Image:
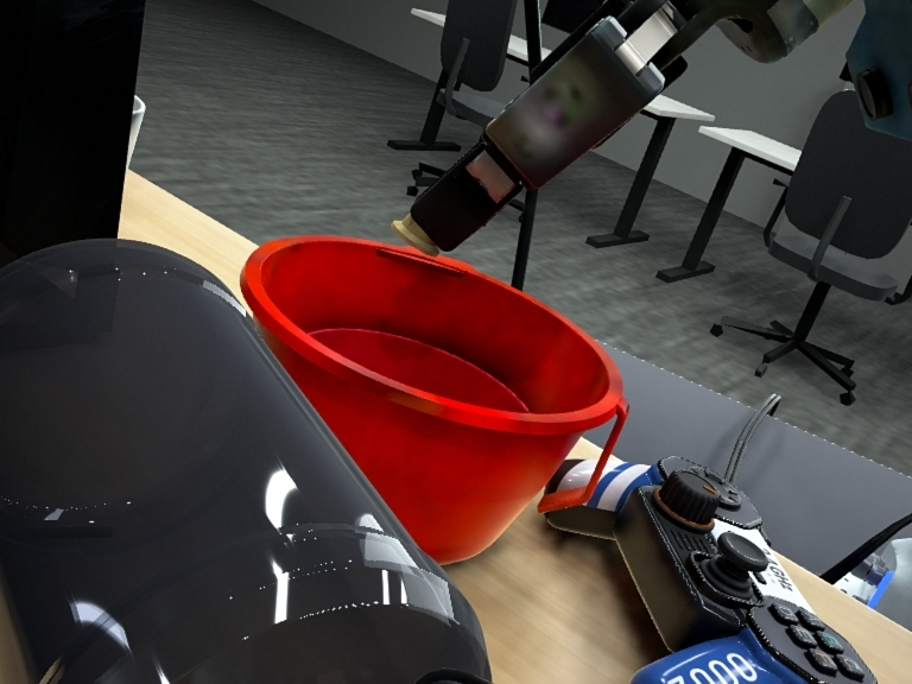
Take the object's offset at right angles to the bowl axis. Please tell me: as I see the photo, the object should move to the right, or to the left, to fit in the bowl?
To the right

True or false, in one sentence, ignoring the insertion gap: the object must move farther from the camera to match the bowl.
False, it must not move farther from the camera.

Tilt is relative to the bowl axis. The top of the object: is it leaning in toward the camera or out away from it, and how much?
Out away from the camera, 4 degrees

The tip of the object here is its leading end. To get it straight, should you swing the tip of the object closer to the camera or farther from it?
farther

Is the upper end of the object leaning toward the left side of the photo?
No

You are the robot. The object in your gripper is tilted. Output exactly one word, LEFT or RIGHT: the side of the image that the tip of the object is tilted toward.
LEFT
